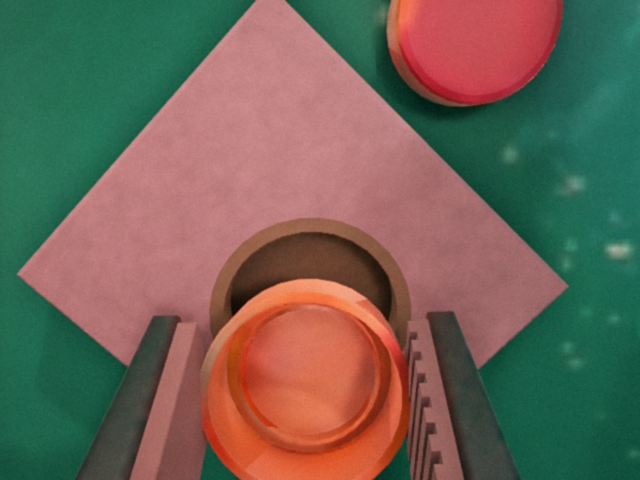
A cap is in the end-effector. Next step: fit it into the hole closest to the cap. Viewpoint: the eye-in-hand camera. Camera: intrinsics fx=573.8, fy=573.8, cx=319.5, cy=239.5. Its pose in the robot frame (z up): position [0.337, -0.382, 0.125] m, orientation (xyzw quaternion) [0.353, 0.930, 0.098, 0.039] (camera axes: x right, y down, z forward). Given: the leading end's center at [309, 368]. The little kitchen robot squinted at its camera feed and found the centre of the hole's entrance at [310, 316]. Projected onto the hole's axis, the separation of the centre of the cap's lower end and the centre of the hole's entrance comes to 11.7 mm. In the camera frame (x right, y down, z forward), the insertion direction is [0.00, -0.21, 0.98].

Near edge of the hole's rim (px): [314, 230]
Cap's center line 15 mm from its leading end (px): [307, 396]
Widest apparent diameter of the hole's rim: 175 px
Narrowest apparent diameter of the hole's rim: 164 px
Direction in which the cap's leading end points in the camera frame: [0.00, -0.06, 1.00]
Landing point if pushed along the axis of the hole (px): [310, 343]
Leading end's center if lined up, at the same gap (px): [308, 339]
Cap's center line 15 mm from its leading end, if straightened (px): [307, 411]
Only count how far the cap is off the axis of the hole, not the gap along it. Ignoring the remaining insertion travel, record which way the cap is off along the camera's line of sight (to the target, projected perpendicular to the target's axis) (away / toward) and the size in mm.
Away, 5.5 mm
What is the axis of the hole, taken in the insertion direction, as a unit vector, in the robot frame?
[0.00, 0.00, -1.00]
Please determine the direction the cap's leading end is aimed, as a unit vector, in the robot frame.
[0.11, 0.11, -0.99]
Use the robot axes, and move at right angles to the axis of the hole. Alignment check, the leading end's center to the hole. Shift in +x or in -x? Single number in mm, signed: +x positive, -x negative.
-3.6
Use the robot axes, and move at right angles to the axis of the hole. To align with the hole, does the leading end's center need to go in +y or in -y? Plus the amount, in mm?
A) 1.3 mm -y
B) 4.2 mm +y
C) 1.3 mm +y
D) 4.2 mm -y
D
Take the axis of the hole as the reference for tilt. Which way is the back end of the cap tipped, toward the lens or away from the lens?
Toward the lens
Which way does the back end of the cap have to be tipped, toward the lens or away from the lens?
Away from the lens
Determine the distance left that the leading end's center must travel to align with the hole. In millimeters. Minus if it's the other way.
0.3
